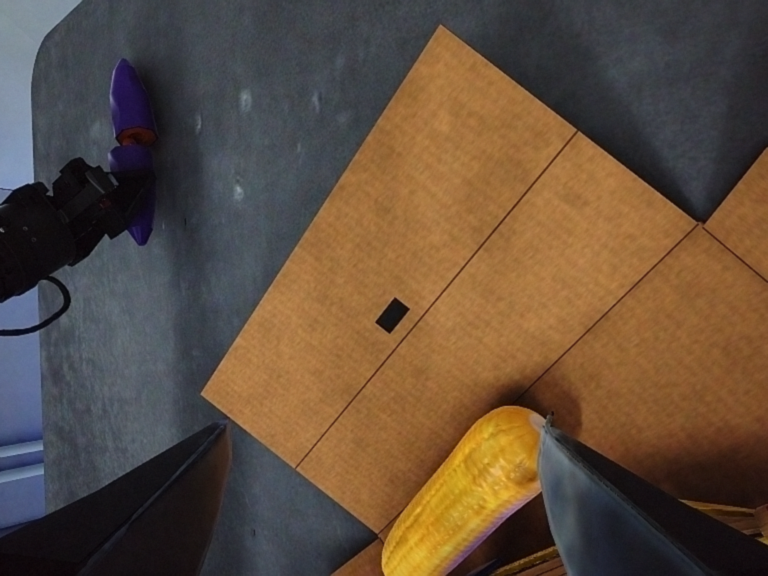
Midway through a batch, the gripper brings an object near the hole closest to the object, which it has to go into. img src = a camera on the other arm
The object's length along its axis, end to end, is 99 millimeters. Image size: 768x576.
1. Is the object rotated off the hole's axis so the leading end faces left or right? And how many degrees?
3 degrees right
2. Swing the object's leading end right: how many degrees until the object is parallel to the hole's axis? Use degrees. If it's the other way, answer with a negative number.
-3
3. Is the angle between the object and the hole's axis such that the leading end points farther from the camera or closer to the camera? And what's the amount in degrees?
5 degrees closer
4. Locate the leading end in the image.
x=128, y=138
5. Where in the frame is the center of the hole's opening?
x=137, y=138
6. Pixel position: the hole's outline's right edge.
x=147, y=137
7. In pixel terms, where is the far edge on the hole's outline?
x=138, y=143
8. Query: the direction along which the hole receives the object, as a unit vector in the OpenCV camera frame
[-0.28, -0.92, 0.27]
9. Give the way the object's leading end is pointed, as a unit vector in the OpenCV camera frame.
[-0.20, -0.95, 0.21]
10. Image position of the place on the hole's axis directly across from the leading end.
x=137, y=138
